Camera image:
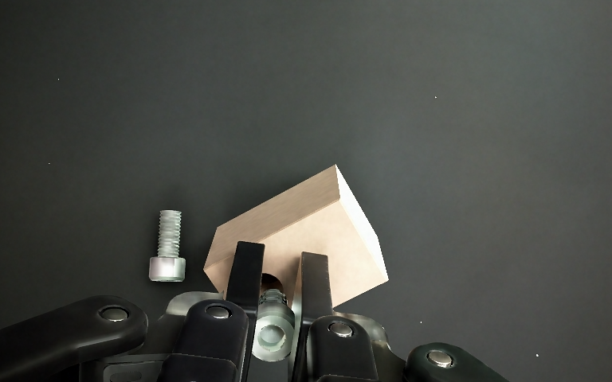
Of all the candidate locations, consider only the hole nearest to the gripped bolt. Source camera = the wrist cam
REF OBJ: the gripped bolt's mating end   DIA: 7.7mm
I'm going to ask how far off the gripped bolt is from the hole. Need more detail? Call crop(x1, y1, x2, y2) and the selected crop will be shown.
crop(170, 242, 310, 382)
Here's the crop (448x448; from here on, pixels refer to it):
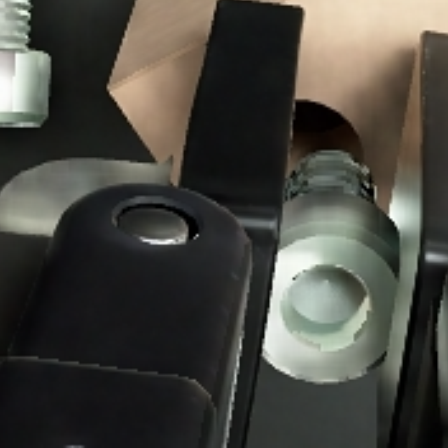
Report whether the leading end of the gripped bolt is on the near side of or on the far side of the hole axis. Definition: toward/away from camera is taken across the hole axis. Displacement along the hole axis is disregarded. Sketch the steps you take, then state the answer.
Leading end at (329, 193), hole at (299, 157)
Gap along the axis ≈ 2.3 mm
Pushed straight in, it lands at (331, 180)
Its miss has a component of 19.0 px to the far side
Scale that way ≈ 10.37 px/mm
Offset = 19.0 / 10.37 = 1.8 mm
Answer: far side
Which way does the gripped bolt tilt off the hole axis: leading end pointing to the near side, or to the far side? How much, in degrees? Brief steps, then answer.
If it were straight, the gripped bolt would be seen about 30° from end-on
It's seen about 19° from end-on
Its back end leans 30 - 19 = 11° to the near side, so its leading end points to the far side
Answer: far side, 11°
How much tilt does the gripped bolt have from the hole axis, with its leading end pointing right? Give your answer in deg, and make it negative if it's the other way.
-1
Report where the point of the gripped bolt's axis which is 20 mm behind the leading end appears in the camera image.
(327, 282)
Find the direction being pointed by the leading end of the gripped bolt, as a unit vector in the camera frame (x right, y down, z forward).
[-0.04, -0.16, 0.99]
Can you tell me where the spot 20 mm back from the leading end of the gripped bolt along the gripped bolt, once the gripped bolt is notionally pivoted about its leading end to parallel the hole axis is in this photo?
(317, 326)
